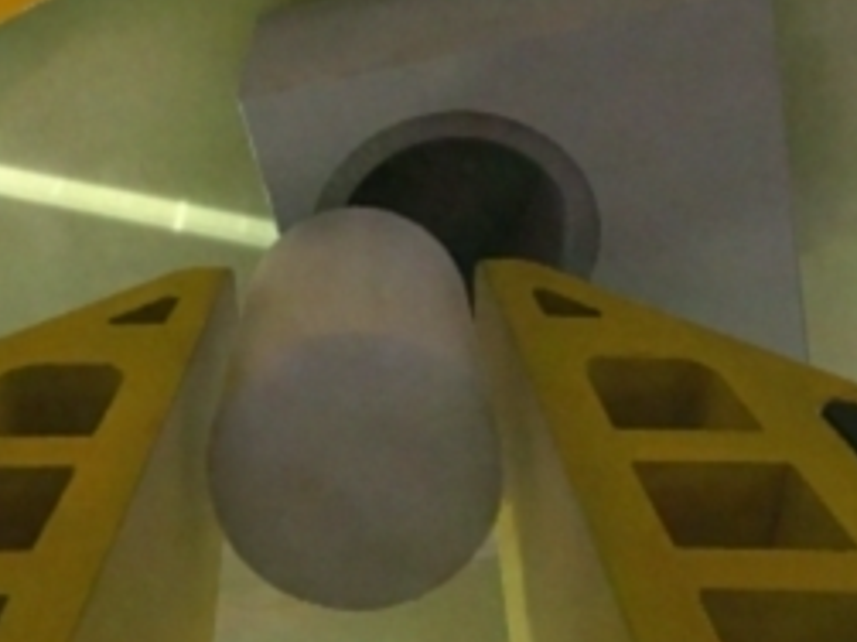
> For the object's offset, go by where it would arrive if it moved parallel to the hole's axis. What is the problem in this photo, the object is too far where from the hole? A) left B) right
A
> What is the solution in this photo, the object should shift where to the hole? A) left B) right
B
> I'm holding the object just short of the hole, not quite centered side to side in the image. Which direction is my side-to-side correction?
Rightward.
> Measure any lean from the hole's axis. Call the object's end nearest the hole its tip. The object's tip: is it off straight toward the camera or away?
Away, by 12.5°.
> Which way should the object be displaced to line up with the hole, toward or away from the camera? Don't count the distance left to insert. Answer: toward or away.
toward
